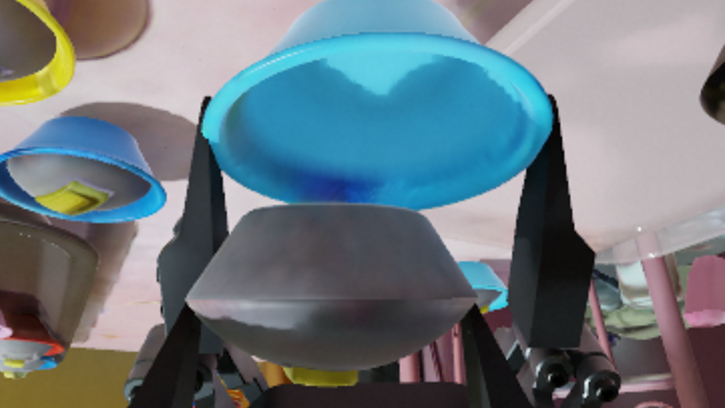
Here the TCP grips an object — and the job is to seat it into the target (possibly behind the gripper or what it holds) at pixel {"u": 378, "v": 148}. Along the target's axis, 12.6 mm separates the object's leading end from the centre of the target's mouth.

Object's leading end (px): (335, 214)
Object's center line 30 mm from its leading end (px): (334, 352)
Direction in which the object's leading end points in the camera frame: [0.01, -0.98, 0.19]
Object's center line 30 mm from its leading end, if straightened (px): (336, 350)
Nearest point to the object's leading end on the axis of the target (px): (380, 200)
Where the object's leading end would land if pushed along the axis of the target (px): (335, 164)
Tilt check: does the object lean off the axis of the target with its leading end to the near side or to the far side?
Near side
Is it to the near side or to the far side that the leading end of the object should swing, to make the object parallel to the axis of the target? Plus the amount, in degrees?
Far side, 15.9°
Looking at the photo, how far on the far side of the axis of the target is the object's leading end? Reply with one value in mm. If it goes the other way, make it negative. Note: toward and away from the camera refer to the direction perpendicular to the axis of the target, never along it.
+7.2
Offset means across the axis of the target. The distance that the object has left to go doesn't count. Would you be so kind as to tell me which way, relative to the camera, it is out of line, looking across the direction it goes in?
Away from the camera
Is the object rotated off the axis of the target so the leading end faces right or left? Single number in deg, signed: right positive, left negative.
+1.5
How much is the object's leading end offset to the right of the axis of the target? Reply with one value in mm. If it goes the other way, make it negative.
-9.9
